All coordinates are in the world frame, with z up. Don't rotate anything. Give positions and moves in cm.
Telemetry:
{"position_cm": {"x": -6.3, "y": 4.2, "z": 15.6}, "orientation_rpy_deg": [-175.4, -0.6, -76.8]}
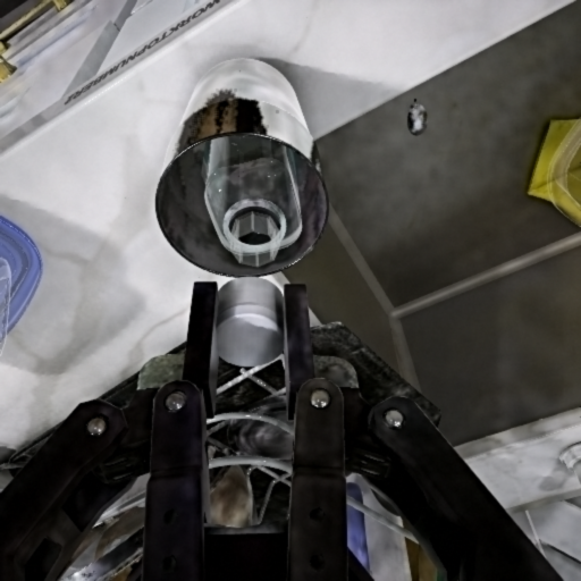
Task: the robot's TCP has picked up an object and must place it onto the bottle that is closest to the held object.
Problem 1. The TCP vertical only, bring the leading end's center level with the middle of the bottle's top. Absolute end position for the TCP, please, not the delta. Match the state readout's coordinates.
{"x": -6.3, "y": 4.2, "z": 13.1}
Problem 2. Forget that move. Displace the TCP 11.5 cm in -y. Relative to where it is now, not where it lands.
{"x": 0.0, "y": -11.5, "z": 0.0}
